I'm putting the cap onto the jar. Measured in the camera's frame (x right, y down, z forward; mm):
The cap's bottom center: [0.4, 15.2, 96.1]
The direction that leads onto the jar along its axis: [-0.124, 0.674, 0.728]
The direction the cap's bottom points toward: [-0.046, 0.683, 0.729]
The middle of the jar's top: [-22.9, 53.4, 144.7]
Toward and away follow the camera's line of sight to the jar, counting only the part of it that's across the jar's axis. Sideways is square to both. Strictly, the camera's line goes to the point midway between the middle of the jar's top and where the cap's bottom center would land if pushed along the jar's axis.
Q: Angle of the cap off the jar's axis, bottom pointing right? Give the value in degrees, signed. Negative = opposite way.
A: 5
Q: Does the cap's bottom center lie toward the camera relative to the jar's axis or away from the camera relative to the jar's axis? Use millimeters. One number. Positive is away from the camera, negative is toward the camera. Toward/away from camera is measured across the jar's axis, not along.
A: -4.2
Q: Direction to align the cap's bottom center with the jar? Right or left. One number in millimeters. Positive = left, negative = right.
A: 15.6
